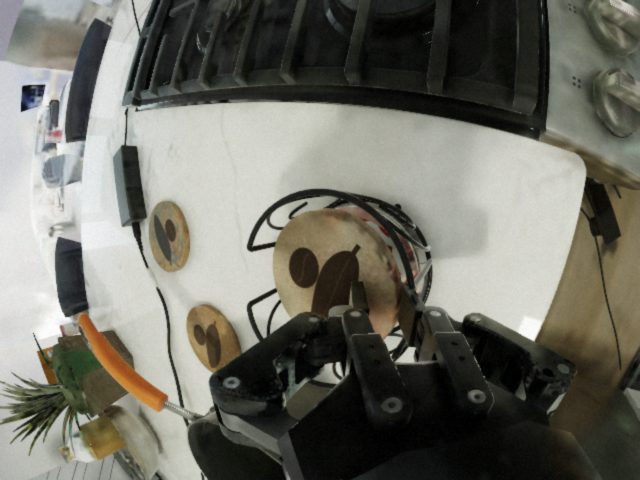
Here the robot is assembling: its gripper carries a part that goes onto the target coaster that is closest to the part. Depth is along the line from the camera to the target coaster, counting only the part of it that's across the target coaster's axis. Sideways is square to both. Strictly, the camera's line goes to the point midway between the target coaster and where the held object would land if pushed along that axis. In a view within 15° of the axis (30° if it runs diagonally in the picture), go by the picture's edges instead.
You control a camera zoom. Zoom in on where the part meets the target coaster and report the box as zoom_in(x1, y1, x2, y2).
zoom_in(220, 140, 460, 380)
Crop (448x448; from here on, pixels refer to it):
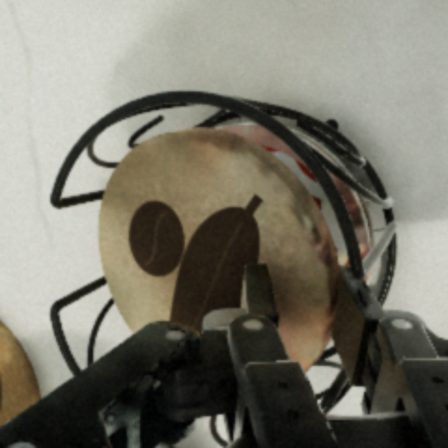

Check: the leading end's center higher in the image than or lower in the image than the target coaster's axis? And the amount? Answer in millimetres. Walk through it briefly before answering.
Leading end at (212, 265), target coaster at (244, 250)
Gap along the axis ≈ 28.7 mm
Pushed straight on, it lands at (243, 248)
Its miss has a component of 2.6 px toward the top of the picture
Scale that way ≈ 2.47 px/mm
Offset = 2.6 / 2.47 = 1.1 mm
=> 1.1 mm higher

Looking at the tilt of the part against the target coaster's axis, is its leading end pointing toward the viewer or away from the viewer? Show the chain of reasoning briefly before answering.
Leading end at (212, 265)
10 mm back along its center line: (195, 275)
If it were straight, that would be at (199, 273)
The difference has a component of 5.0 px away from the viewer
At about 2.49 px/mm, that's 5.0 / 2.49 = 2.0 mm
Its back end leans asin(2.0 / 10) = 12° that way, so its leading end points toward the viewer
=> toward
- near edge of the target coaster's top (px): (351, 187)
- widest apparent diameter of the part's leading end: 275 px
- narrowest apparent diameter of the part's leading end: 208 px
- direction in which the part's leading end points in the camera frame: [0.62, -0.22, 0.76]
